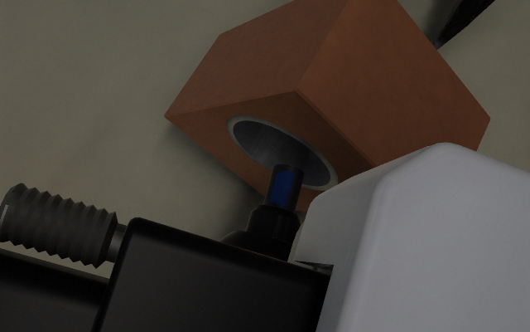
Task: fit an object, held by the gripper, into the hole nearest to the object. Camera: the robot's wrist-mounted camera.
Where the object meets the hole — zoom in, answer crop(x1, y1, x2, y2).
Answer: crop(180, 70, 410, 300)
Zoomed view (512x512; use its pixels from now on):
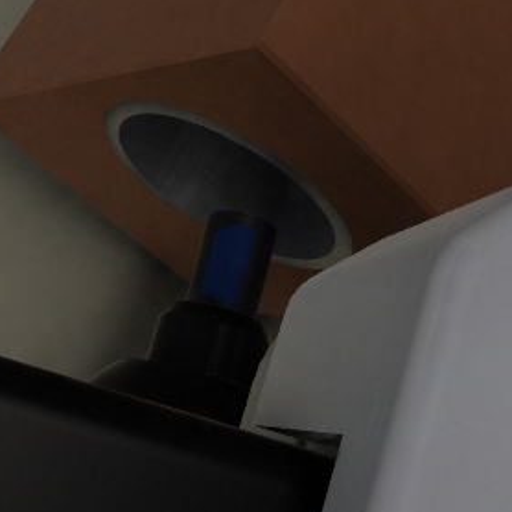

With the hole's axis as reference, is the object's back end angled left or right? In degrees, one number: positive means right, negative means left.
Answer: 14

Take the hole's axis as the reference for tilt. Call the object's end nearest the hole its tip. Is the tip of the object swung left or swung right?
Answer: It's swung left.

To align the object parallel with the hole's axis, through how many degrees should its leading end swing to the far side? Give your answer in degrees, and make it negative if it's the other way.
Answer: 1

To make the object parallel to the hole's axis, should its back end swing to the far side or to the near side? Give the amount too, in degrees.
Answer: Near side, 1 degree

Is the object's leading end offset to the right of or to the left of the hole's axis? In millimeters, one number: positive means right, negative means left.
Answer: 5

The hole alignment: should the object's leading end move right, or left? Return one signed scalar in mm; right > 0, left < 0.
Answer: -5
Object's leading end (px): (243, 222)
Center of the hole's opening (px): (224, 190)
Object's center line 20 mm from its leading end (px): (208, 354)
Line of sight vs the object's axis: 73 degrees
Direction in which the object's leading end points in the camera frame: [0.26, -0.92, 0.28]
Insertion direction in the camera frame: [0.48, -0.82, 0.31]
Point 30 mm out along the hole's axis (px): (122, 366)
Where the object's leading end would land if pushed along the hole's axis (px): (253, 205)
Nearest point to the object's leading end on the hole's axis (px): (214, 207)
